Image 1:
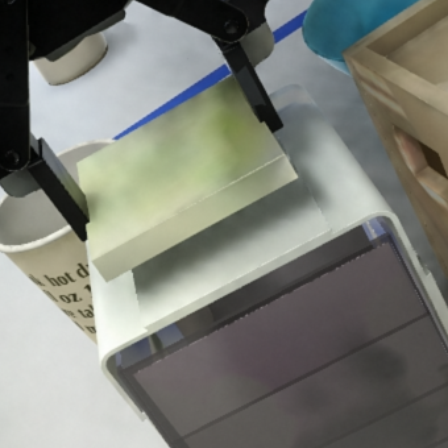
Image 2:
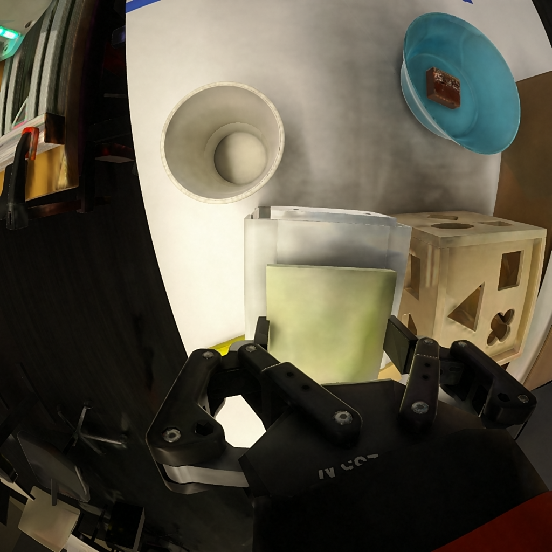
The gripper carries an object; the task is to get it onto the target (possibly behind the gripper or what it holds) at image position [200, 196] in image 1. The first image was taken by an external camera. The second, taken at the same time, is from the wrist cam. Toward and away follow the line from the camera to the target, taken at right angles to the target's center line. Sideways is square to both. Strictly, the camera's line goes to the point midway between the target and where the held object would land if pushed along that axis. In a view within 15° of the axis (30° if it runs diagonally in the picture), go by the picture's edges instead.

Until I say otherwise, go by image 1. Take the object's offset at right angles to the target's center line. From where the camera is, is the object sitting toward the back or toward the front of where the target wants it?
front
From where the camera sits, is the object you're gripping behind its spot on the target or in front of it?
In front
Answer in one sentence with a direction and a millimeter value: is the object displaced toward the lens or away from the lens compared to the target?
It is displaced 9.0 mm toward the lens.
